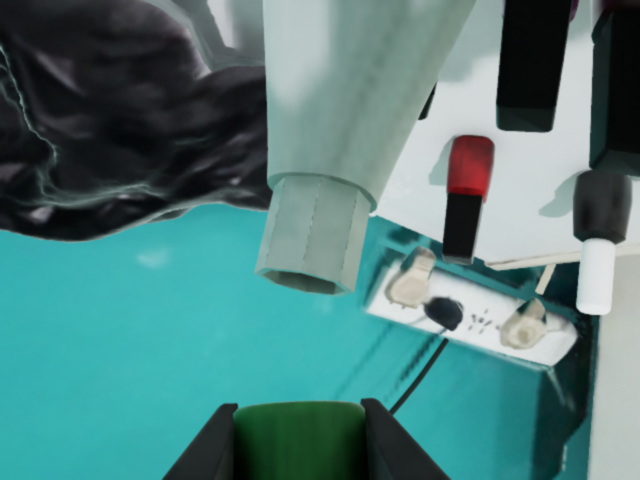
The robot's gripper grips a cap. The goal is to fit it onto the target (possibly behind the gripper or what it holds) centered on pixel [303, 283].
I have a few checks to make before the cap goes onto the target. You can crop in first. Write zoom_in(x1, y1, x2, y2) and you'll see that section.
zoom_in(130, 110, 500, 480)
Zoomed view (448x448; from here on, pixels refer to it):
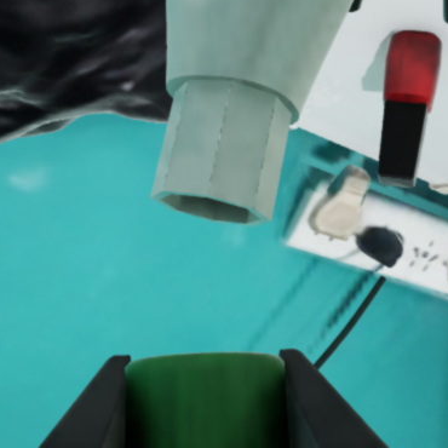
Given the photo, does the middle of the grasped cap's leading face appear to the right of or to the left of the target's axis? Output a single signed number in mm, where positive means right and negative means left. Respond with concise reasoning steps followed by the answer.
Leading end at (204, 358), target at (210, 209)
Gap along the axis ≈ 20.7 mm
Pushed straight on, it lands at (233, 218)
Its miss has a component of 24.3 px right
Scale that way ≈ 6.77 px/mm
Offset = 24.3 / 6.77 = 3.6 mm
=> 3.6
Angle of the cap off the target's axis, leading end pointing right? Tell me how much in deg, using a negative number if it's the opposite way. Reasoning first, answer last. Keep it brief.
Leading end at (204, 358)
10 mm back along its center line: (206, 433)
If it were straight, that would be at (189, 432)
The difference has a component of 17.1 px right
At about 7.25 px/mm, that's 17.1 / 7.25 = 2.4 mm
Its tail end leans asin(2.4 / 10) = 14° that way, so its leading end points left
=> -14
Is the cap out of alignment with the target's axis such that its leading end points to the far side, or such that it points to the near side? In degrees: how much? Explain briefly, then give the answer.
If it were straight, the cap would be seen about 89° from end-on
It's seen about 85° from end-on
Its tail end leans 89 - 85 = 4° to the near side, so its leading end points to the far side
=> Far side, 4 deg
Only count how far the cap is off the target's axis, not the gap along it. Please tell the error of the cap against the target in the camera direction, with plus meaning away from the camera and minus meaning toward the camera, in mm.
+2.9 mm
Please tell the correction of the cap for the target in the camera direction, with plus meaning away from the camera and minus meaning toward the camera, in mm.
-2.9 mm
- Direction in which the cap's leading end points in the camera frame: [-0.04, -0.94, 0.34]
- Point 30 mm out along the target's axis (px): (164, 422)
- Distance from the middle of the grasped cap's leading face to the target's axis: 4.6 mm
